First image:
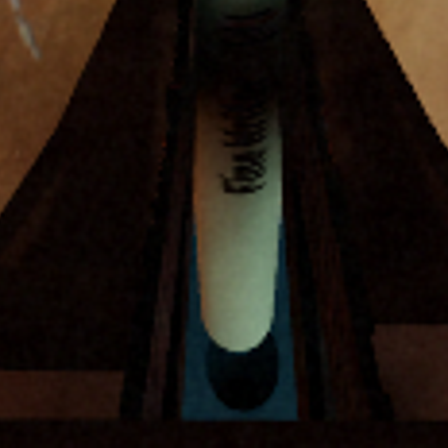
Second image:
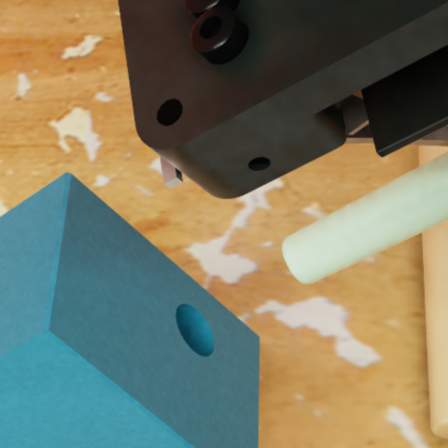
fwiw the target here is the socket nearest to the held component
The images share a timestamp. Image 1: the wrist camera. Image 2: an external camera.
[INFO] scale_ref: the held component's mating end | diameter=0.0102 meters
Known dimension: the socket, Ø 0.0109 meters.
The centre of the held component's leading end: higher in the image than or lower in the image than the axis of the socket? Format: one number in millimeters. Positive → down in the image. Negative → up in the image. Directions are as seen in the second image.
-1.9

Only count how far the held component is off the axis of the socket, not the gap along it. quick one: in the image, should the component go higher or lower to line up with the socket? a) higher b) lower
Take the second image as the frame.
b
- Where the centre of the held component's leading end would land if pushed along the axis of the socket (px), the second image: (187,322)
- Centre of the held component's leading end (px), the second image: (294,262)

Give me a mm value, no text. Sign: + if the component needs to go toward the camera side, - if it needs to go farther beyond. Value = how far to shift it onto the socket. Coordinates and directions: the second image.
-1.0

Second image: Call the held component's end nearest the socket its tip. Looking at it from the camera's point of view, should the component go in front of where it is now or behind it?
behind
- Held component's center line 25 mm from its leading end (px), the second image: (418,201)

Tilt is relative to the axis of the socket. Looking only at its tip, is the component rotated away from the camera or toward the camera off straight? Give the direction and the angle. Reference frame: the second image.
Toward the camera, 3°

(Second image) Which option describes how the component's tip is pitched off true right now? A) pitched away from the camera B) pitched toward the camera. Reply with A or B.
B
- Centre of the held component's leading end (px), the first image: (237,311)
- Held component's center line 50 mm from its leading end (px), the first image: (238,80)
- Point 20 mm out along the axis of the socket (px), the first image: (243,307)
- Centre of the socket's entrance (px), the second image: (195,330)
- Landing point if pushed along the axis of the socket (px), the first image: (237,379)
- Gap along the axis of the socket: 24.9 mm
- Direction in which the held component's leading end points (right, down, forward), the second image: [-0.74, 0.43, 0.52]
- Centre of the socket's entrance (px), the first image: (242,362)

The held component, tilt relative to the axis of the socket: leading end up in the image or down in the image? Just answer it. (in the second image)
Up

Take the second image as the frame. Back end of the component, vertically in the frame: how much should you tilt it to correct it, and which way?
3°, up
